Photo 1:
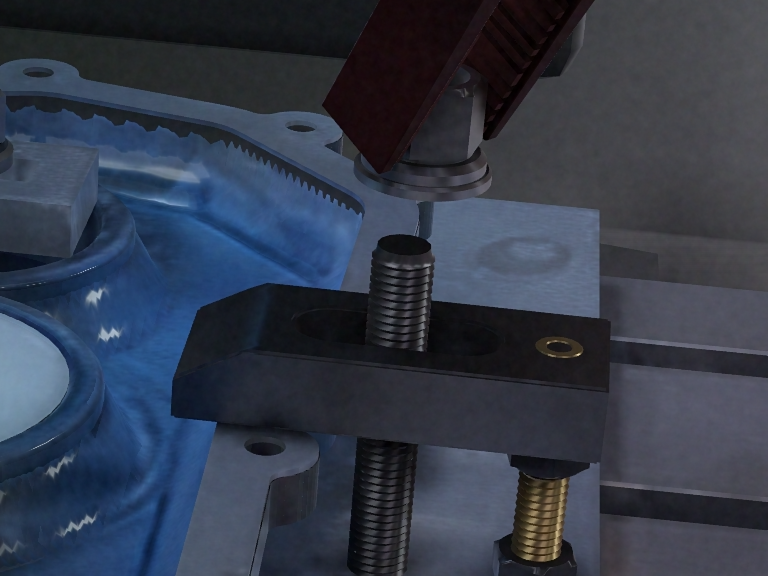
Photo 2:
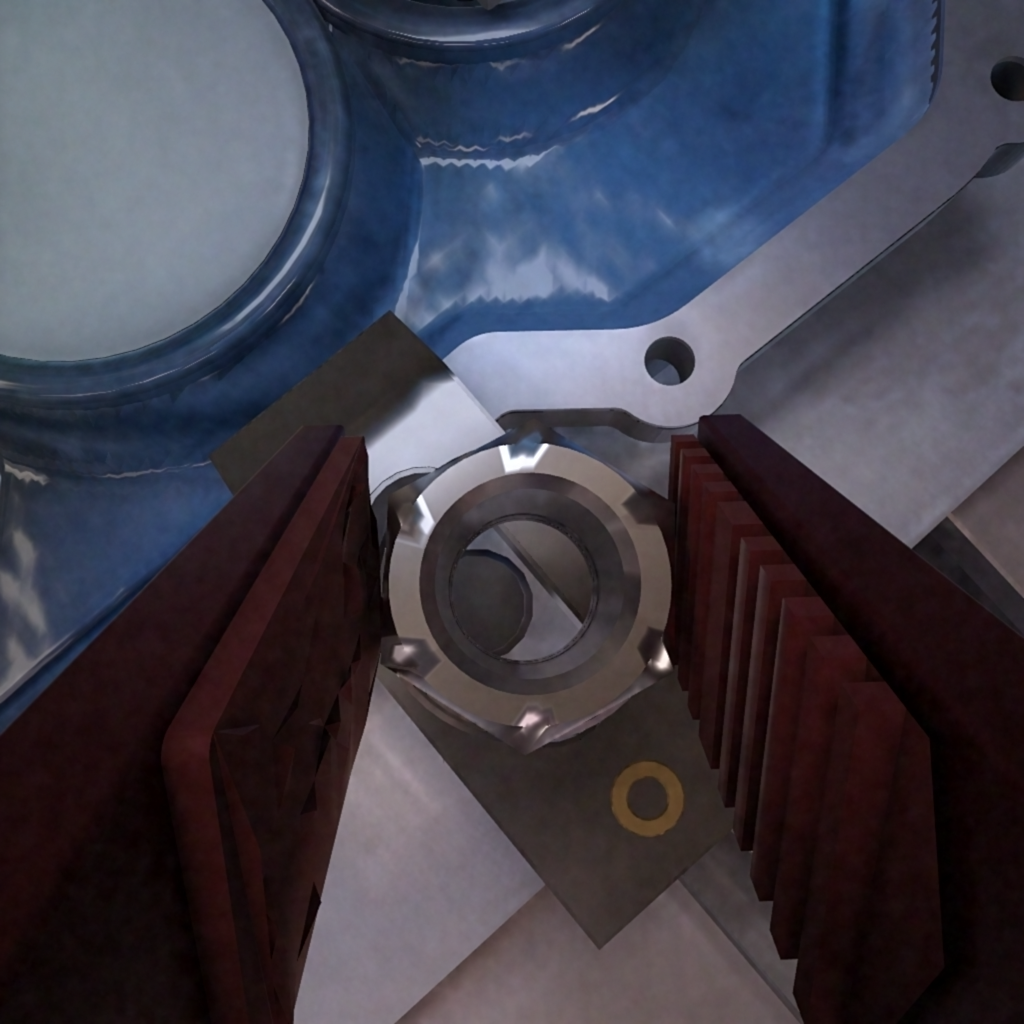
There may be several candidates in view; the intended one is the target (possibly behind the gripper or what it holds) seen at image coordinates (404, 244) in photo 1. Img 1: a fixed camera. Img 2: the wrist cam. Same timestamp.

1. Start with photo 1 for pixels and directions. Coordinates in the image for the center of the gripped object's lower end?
(422, 175)
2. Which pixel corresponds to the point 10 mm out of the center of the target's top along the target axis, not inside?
(407, 204)
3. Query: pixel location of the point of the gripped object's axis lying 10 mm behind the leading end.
(426, 135)
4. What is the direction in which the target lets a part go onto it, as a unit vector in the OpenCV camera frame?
[-0.07, 0.91, 0.40]
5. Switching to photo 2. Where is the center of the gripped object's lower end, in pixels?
(522, 589)
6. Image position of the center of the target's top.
(475, 605)
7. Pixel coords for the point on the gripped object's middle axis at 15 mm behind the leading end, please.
(526, 585)
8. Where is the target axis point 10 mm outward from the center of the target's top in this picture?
(472, 604)
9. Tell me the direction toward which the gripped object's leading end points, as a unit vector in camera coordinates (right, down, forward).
[-0.01, 0.12, 0.99]
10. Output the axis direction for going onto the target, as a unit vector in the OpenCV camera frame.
[0.00, 0.12, 0.99]
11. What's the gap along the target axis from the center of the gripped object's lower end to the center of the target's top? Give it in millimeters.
15.5 mm
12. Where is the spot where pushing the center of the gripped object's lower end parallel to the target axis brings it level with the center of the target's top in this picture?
(520, 593)
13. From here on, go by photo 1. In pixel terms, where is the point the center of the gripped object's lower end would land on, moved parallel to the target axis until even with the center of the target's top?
(417, 237)
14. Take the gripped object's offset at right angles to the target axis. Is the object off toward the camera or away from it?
away
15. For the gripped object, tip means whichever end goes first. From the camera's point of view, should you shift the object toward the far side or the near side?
The near side
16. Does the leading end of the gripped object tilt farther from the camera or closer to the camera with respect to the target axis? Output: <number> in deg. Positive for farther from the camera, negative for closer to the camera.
0
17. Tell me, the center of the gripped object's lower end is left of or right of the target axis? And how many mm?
2.8 mm right
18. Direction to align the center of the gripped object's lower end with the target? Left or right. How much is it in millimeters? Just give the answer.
2.8 mm left
